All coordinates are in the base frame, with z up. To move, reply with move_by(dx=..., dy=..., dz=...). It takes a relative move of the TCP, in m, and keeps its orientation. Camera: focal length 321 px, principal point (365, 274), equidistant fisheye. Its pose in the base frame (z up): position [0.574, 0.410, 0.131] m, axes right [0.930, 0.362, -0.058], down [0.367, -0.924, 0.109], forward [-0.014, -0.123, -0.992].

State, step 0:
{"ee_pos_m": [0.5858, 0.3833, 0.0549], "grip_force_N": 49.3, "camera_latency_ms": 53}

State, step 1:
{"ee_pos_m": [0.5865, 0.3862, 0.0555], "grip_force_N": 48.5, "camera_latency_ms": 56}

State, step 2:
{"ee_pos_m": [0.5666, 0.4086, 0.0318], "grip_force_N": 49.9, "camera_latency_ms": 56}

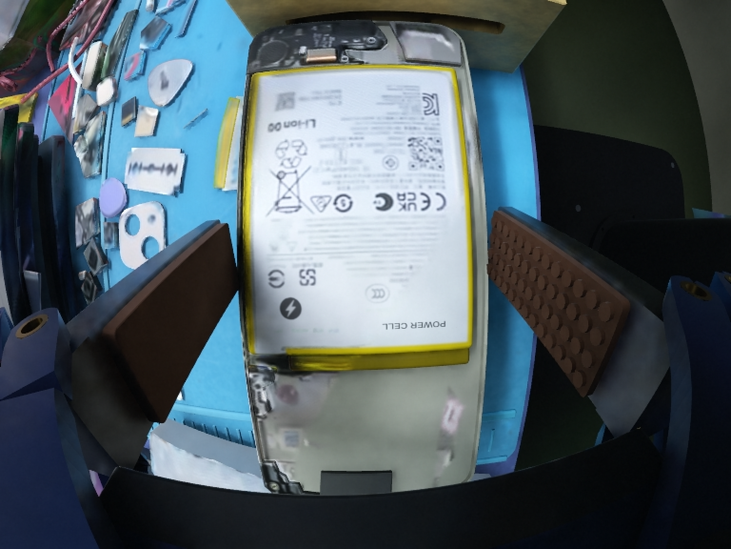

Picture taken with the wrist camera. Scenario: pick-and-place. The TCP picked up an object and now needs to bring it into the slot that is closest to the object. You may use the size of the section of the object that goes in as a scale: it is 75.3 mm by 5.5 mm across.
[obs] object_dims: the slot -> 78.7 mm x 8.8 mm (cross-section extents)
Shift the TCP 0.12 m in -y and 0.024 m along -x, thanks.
move_by(dx=-0.0240, dy=-0.1200, dz=0.0000)

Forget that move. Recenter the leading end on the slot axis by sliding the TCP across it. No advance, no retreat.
move_by(dx=0.0128, dy=0.0047, dz=0.0011)

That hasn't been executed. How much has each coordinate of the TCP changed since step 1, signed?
[-0.0199, 0.0224, -0.0237]

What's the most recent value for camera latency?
56 ms
